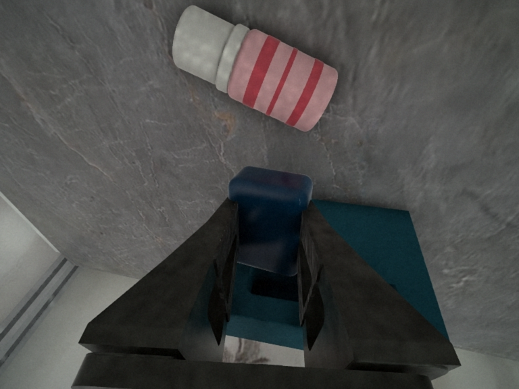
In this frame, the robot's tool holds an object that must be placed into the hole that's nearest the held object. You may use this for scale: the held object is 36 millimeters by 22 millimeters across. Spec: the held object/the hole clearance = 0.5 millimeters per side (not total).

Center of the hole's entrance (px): (280, 279)
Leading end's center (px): (267, 258)
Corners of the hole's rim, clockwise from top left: (252, 257), (313, 266), (311, 304), (244, 292)
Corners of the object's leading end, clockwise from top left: (245, 240), (301, 254), (293, 280), (232, 263)
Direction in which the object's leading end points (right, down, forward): [-0.01, 0.86, 0.51]
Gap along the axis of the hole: 17.3 mm
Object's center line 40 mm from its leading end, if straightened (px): (270, 209)
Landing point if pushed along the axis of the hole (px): (267, 274)
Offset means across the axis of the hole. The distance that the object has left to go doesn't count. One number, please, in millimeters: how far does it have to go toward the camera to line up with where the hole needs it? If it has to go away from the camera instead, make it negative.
+2.2 mm
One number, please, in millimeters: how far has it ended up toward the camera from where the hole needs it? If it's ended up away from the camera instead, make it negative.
-2.2 mm
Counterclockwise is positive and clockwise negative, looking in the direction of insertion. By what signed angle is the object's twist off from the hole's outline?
-9°
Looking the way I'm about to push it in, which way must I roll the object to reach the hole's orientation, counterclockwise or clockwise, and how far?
Counterclockwise, 9°.
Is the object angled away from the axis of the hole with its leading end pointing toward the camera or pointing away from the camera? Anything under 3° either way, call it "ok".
Toward
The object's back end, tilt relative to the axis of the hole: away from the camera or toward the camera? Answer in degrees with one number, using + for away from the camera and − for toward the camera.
14
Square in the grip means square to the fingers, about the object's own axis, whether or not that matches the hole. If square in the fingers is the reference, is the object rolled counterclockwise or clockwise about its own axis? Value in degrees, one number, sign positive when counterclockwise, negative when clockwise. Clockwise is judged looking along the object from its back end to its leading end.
-16
